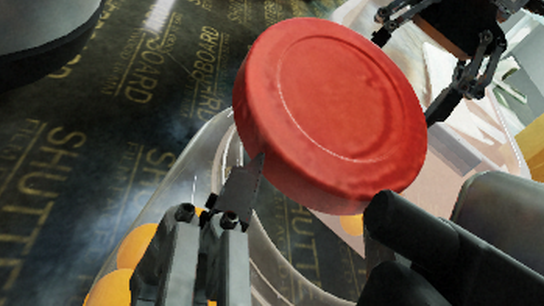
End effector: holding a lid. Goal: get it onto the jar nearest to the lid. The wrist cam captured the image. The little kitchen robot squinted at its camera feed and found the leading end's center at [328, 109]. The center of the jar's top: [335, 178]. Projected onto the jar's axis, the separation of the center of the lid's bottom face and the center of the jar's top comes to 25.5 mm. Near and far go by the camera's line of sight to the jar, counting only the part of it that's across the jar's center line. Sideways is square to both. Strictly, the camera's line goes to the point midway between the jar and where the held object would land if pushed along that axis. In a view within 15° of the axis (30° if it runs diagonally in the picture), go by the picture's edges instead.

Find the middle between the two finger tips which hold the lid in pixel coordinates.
[314, 181]
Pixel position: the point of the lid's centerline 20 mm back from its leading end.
[343, 92]
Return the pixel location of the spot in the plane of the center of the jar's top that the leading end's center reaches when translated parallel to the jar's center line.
[307, 133]
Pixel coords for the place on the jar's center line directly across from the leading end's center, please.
[359, 154]
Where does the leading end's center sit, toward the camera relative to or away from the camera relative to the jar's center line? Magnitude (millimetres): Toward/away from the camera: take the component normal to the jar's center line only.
away, 11.0 mm
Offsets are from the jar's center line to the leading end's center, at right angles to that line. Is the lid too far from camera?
Yes
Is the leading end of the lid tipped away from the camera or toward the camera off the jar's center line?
away
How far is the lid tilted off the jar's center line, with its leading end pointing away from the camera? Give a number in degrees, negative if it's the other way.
16
